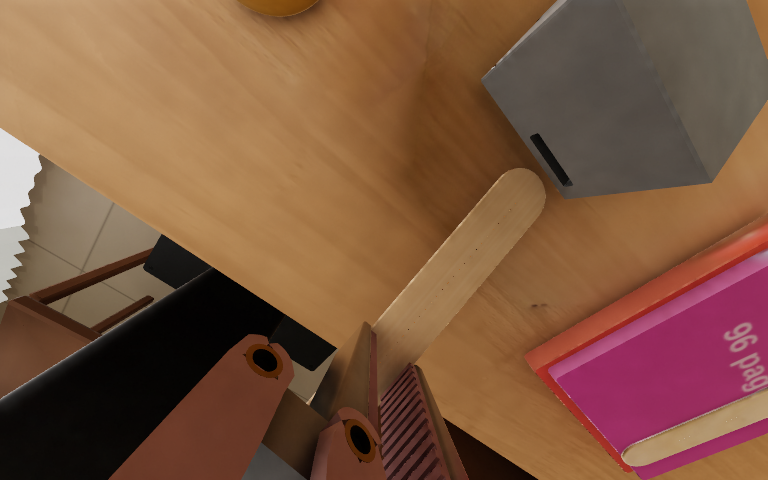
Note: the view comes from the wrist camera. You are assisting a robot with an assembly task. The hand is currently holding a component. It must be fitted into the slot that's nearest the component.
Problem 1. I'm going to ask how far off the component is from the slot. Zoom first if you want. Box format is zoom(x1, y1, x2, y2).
zoom(390, 70, 640, 320)
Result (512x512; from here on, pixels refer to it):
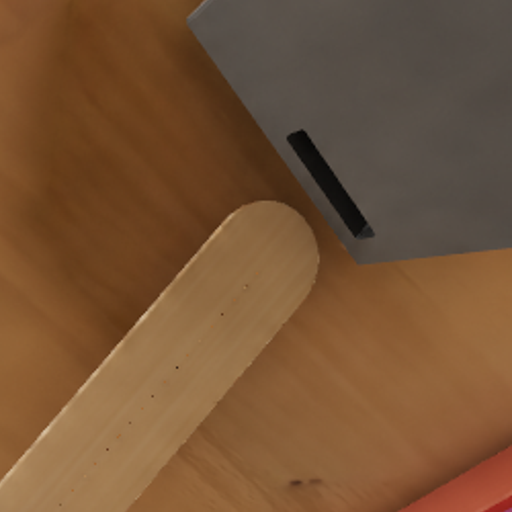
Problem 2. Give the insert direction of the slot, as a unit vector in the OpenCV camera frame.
[0.67, -0.73, 0.14]
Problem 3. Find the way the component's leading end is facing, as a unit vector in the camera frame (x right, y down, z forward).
[0.66, -0.75, 0.04]
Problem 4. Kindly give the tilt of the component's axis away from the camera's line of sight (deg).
56
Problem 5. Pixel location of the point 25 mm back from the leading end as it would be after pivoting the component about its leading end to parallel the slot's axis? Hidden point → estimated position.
(233, 299)
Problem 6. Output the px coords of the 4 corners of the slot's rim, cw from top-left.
(284, 136), (303, 128), (377, 236), (356, 240)
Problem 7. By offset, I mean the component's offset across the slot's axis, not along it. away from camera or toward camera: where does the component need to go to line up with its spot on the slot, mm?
toward camera, 8 mm
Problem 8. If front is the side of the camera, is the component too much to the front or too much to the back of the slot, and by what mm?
Too much to the back, 8 mm.
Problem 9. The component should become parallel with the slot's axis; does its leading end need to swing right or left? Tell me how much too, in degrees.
1° left
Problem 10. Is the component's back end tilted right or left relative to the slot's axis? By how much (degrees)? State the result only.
1° left
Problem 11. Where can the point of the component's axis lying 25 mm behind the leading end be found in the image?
(228, 303)
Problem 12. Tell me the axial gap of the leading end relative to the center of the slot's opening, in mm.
3
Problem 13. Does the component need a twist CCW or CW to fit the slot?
It needs a 3° twist CW.
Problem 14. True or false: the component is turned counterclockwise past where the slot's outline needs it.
True
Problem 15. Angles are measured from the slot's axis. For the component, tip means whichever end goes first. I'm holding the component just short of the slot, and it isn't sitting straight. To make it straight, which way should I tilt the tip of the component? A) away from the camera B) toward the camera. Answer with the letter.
A
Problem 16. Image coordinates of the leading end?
(301, 218)
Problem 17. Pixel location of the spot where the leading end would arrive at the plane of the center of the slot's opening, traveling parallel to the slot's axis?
(310, 207)
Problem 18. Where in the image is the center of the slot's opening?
(331, 187)
